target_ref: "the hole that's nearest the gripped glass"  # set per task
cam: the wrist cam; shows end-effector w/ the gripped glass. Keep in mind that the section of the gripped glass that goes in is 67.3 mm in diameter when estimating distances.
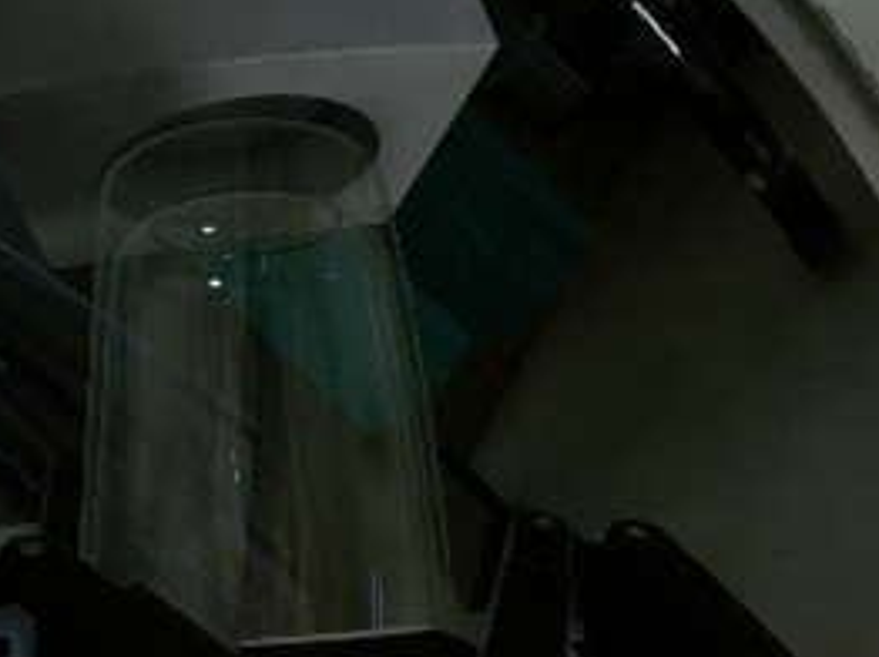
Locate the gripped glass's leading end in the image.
[240, 176]

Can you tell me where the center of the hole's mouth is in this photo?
[240, 171]

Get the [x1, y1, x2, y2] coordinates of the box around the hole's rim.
[97, 94, 381, 228]

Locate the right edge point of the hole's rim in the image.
[380, 147]

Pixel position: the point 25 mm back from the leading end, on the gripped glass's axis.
[249, 280]

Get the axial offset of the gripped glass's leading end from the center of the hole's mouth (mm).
3.8

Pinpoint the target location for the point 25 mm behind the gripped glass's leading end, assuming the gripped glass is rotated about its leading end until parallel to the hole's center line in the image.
[262, 278]

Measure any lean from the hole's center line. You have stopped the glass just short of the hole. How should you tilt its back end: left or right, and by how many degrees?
Right, 7°

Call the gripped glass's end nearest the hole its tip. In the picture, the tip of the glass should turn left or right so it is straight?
left

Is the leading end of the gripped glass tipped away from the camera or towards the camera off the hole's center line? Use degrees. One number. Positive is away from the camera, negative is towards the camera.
-1

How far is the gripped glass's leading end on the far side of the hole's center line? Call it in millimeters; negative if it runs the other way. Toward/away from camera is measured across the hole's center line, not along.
-5.7

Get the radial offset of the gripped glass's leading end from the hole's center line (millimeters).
5.7
